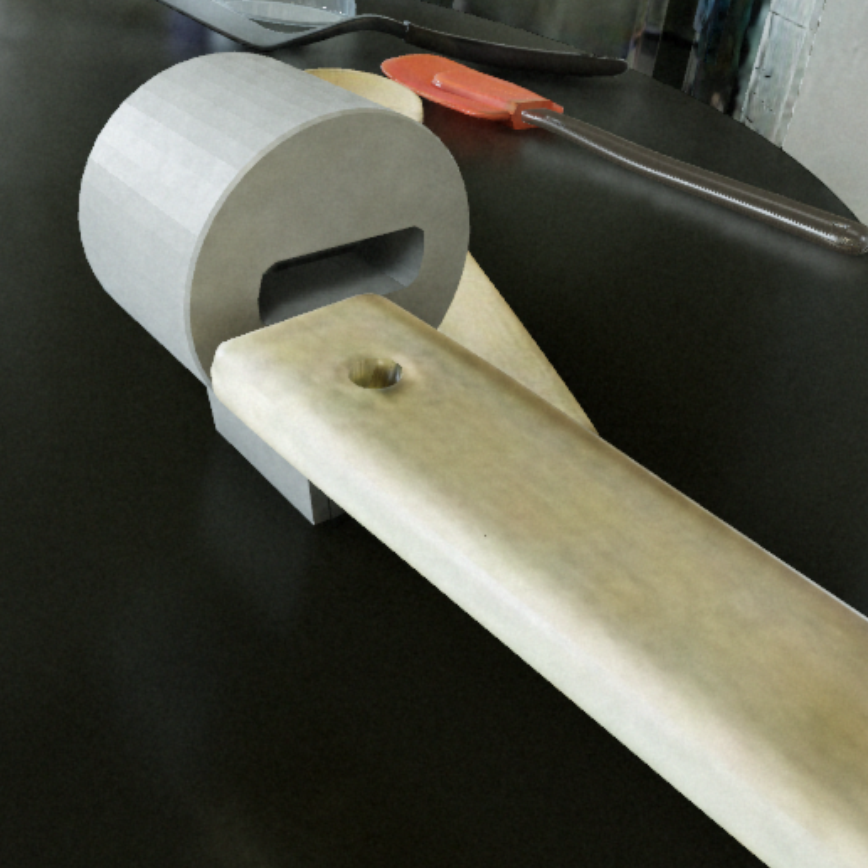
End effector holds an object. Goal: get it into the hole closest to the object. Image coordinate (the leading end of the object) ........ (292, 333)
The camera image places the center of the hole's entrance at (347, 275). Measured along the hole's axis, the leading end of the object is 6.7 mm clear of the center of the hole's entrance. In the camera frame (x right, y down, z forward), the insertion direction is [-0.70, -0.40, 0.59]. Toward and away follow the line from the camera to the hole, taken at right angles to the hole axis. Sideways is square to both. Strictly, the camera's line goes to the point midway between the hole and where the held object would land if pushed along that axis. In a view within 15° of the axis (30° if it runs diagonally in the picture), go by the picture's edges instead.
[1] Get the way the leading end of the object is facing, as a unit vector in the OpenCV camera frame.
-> [-0.74, -0.46, 0.50]
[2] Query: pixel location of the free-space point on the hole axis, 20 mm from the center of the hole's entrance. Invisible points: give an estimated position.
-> (439, 335)
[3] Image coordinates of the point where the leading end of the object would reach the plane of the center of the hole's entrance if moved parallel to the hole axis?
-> (264, 312)
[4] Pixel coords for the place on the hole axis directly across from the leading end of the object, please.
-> (376, 294)
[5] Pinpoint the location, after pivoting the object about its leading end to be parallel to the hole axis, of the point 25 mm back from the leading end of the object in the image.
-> (417, 429)
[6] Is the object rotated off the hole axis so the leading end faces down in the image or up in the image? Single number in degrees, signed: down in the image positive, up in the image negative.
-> -1
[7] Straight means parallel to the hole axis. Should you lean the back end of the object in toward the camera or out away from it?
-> toward
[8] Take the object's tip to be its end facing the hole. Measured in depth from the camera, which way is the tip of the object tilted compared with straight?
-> Toward the camera
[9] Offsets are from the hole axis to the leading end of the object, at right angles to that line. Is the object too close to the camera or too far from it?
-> Too close
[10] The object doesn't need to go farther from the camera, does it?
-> Yes, it does.
